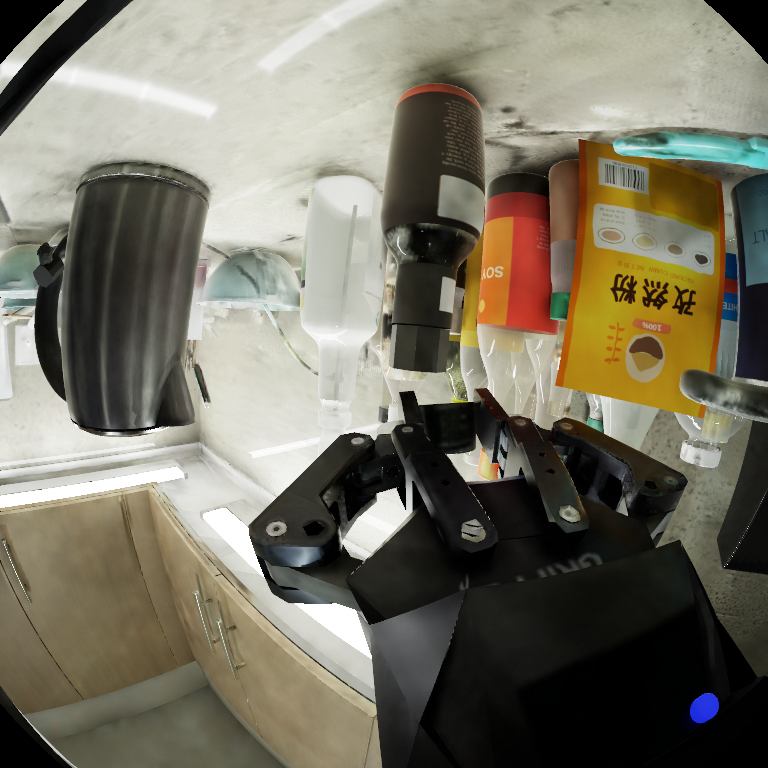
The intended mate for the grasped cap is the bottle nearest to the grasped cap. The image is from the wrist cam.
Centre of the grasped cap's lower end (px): (442, 403)
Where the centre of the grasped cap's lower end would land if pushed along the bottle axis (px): (445, 371)
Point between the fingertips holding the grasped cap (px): (443, 408)
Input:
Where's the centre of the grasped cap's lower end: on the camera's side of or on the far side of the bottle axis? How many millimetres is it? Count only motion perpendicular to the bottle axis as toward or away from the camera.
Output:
Unclear from this view: probably between 14.0 mm to the camera's side and 7.0 mm to the far side. A closer look or another angle would help.
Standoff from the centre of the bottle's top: 16.6 mm
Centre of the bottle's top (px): (416, 369)
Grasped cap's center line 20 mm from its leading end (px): (444, 443)
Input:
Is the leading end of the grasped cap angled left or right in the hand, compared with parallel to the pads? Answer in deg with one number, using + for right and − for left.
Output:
-1
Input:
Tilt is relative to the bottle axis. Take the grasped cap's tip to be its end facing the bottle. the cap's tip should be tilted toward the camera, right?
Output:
yes
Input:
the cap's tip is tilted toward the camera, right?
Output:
no
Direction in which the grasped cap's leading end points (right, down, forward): [-0.06, -1.00, 0.08]
